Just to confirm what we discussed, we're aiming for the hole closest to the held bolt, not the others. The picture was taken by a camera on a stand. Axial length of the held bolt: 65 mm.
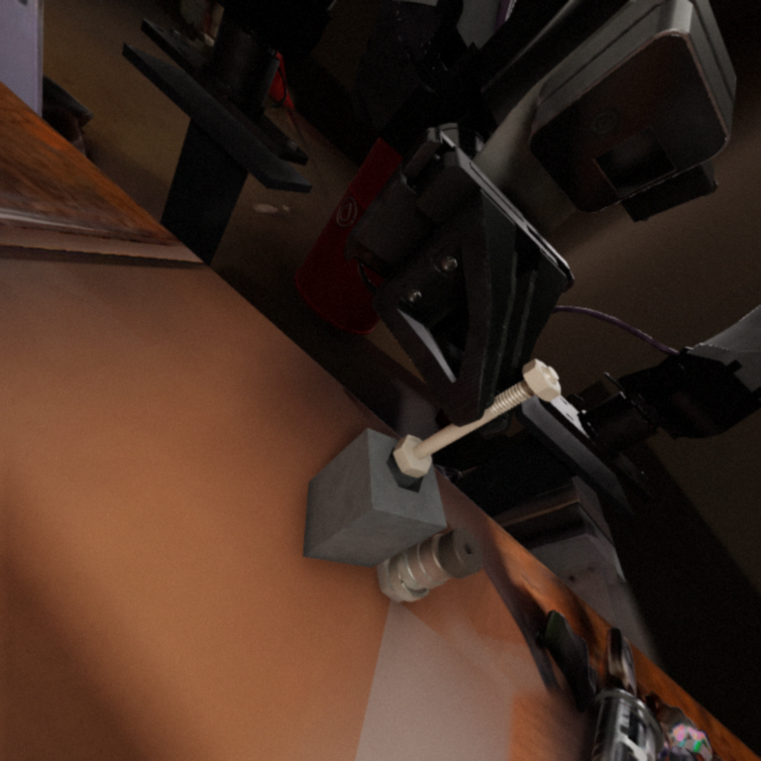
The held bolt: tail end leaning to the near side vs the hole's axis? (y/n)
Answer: yes
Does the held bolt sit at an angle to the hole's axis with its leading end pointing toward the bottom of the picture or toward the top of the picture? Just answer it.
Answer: up
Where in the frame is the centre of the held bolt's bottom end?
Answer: (407, 459)
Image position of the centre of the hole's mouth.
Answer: (405, 469)
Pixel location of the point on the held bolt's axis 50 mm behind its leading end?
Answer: (509, 398)
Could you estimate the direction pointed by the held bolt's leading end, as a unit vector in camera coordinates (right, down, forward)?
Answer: [-0.60, 0.53, 0.59]
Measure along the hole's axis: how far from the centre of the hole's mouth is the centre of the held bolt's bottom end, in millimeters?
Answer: 3.7 mm
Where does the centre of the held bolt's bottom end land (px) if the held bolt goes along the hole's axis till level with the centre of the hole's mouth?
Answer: (402, 463)
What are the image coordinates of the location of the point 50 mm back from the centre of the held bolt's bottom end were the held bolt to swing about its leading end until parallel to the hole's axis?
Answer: (504, 386)
